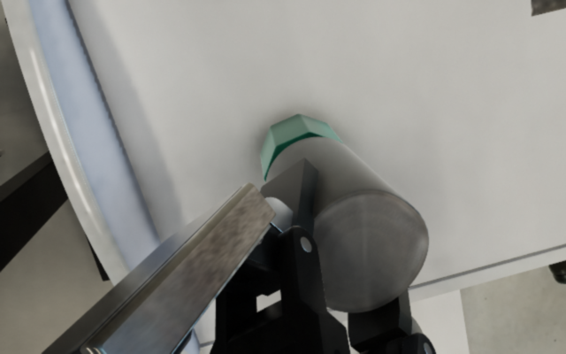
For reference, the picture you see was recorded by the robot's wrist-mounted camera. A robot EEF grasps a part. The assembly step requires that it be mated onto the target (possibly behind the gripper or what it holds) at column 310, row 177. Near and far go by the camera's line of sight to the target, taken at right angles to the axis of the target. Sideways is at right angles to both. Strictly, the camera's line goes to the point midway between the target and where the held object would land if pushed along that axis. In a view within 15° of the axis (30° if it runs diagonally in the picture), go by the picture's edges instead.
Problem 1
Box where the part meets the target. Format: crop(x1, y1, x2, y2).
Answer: crop(240, 100, 420, 280)
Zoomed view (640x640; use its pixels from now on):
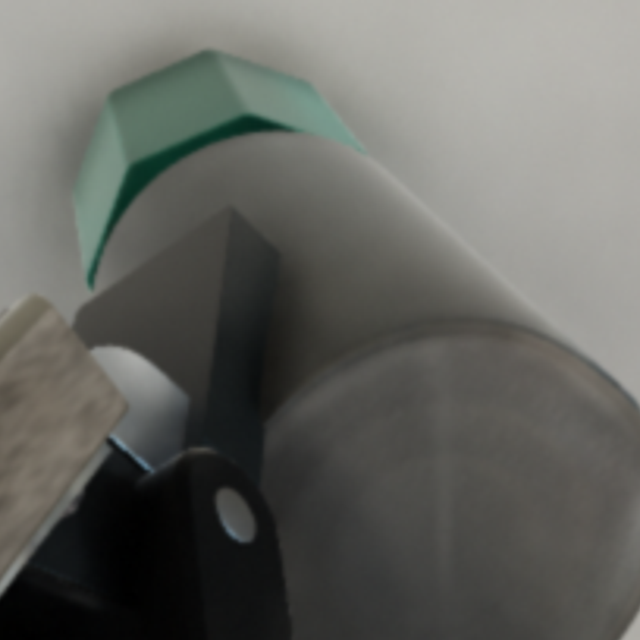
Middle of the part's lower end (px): [263, 299]
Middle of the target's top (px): [251, 274]
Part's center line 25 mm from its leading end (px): [320, 383]
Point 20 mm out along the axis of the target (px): [276, 332]
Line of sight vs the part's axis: 26°
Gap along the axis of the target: 2.8 mm
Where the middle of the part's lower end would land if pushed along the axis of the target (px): [260, 292]
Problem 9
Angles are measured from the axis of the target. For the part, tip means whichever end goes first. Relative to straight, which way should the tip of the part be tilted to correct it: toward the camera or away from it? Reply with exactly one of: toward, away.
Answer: away
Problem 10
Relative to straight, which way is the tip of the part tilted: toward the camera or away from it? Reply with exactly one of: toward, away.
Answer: toward
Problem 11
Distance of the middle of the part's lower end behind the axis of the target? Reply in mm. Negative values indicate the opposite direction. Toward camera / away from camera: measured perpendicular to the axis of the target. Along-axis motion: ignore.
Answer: +2.6
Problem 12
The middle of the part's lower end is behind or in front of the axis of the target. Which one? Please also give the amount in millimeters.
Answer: 2.6 mm behind
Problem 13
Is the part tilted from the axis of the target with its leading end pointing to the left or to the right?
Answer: Left
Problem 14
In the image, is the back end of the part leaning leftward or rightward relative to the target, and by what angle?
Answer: Rightward, 5°
